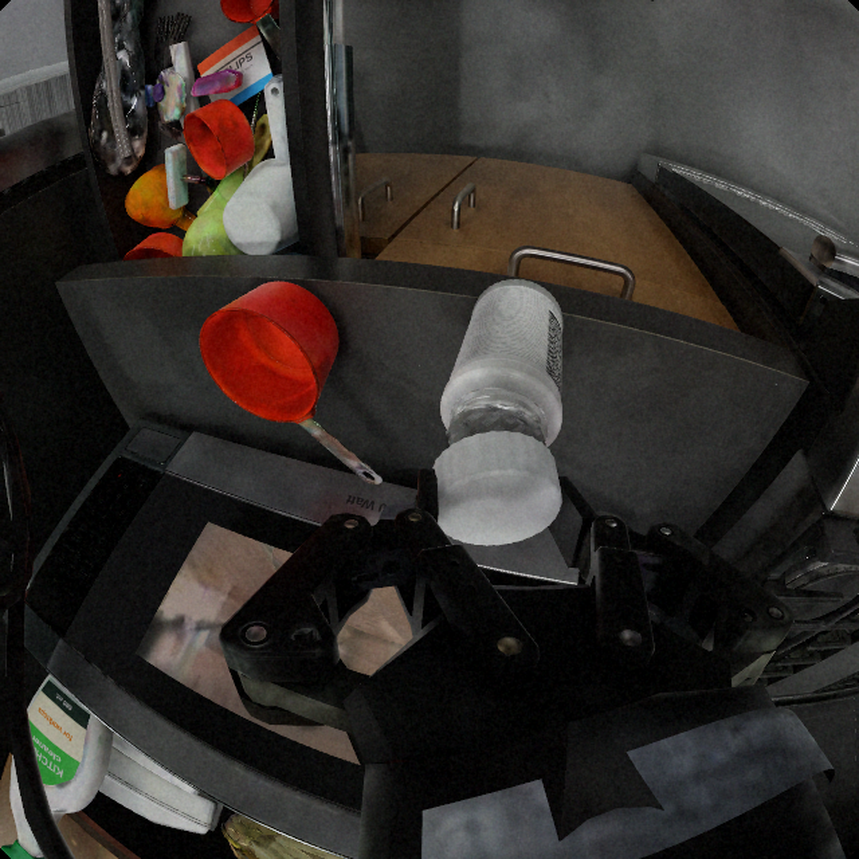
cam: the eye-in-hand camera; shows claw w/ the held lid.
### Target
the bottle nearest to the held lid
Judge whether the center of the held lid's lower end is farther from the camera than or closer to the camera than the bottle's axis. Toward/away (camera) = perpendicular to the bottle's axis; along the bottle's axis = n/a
farther
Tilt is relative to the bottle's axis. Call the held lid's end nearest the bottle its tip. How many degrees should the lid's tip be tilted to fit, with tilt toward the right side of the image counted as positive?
14°
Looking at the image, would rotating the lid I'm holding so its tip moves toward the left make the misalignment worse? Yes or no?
Yes
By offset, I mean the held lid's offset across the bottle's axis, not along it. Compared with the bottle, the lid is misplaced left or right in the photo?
Right
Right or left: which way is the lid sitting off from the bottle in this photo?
right
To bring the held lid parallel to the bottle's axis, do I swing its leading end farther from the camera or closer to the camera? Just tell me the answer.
closer
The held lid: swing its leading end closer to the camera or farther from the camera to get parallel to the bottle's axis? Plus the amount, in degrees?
closer, 2 deg
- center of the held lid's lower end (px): (493, 475)
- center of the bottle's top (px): (495, 442)
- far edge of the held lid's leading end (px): (486, 510)
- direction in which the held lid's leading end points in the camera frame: [0.01, -0.70, 0.72]
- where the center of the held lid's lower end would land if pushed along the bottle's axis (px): (496, 460)
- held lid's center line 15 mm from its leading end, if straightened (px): (487, 505)
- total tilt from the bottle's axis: 14 deg
